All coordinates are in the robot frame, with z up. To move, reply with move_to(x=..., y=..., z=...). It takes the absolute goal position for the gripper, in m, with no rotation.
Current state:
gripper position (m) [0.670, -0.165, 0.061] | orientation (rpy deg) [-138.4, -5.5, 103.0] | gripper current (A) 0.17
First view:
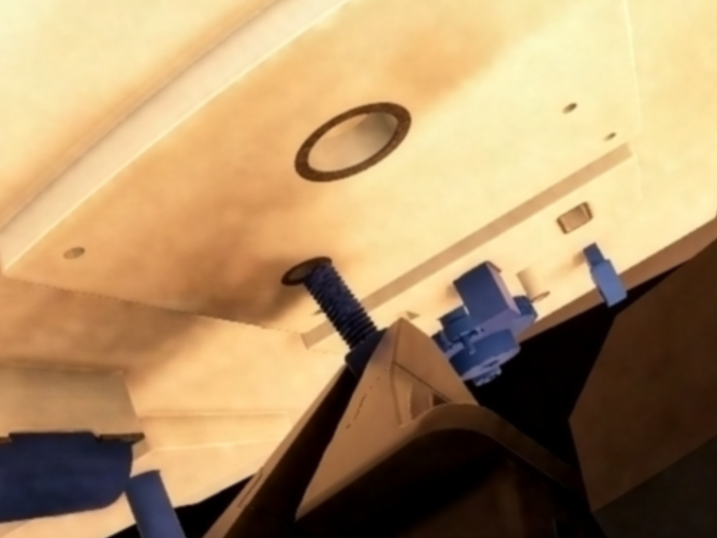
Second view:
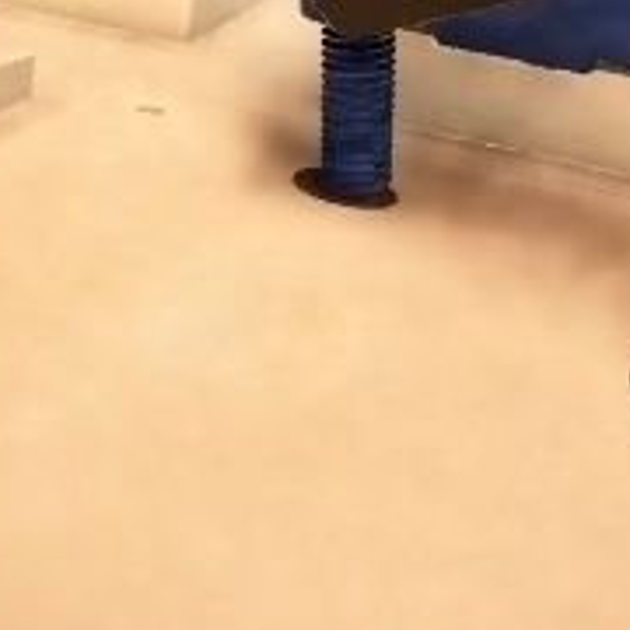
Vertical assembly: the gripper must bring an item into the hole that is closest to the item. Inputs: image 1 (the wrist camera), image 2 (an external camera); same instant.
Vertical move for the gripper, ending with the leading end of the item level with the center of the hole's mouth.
move_to(x=0.670, y=-0.165, z=0.059)
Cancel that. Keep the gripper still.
move_to(x=0.670, y=-0.165, z=0.061)
